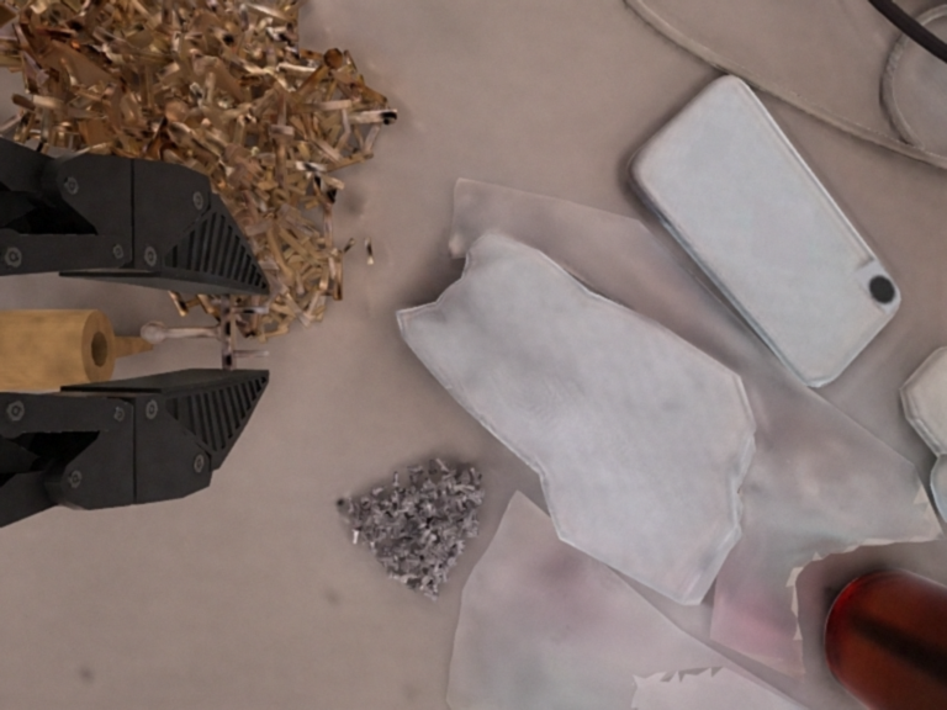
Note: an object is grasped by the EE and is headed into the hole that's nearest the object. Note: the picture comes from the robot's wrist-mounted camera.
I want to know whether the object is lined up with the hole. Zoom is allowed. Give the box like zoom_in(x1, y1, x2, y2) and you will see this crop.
zoom_in(80, 210, 300, 430)
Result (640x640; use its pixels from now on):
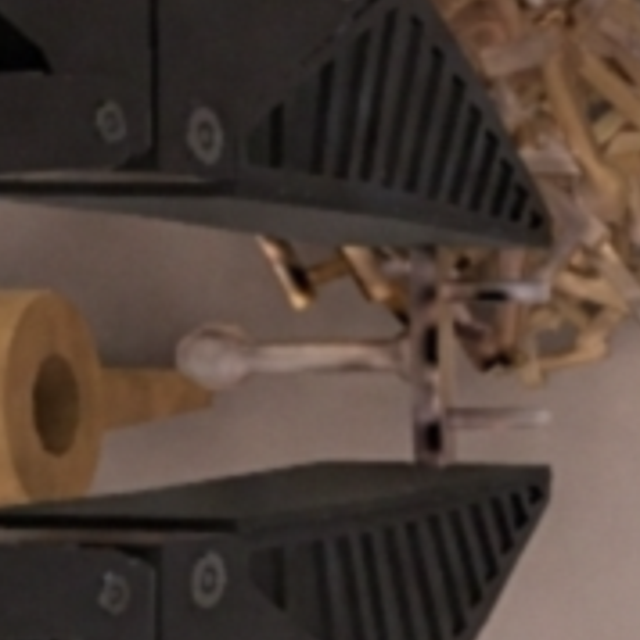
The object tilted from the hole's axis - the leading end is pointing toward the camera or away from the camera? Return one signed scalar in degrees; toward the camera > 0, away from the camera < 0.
-1
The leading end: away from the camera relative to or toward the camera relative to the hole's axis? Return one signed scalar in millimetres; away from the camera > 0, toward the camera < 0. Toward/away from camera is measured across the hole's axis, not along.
6
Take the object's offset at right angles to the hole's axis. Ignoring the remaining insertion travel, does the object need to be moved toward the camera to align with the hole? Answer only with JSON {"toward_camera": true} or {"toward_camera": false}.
{"toward_camera": true}
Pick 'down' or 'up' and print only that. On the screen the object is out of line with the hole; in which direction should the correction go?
down
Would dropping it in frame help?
Yes
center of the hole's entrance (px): (56, 404)
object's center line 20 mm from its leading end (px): (369, 355)
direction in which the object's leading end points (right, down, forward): [-0.99, 0.02, -0.17]
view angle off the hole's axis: 68°
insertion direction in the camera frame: [-0.98, 0.02, -0.19]
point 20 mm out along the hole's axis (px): (253, 401)
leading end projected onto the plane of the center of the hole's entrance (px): (78, 358)
